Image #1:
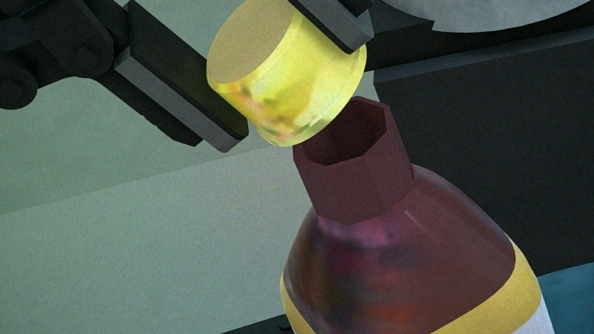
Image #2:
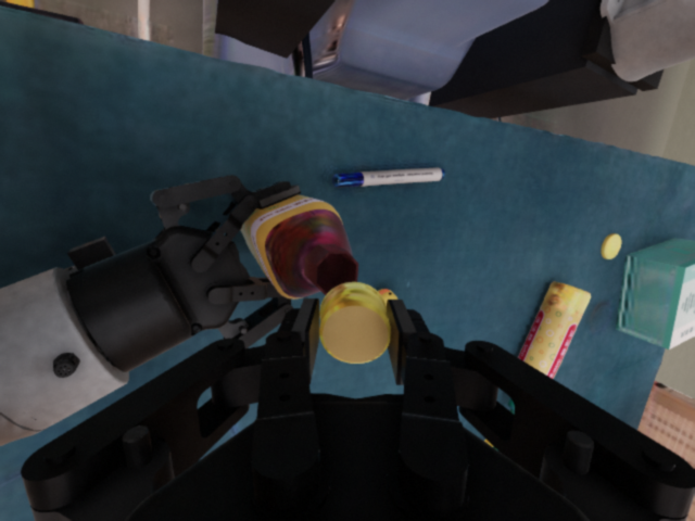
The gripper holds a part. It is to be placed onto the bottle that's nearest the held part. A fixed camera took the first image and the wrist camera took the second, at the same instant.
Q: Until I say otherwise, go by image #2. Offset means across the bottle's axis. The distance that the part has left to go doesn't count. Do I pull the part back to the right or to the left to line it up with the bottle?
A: right

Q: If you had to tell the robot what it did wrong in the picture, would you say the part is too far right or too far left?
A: I'd say it's too far left.

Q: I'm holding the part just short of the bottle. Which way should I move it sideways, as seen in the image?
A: Right.

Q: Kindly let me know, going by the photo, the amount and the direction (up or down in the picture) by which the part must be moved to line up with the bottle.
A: Up, 13 mm

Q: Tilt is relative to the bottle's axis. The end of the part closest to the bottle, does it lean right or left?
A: It leans right.

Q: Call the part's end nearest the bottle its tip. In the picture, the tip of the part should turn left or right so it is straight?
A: left

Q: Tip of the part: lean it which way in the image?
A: Left
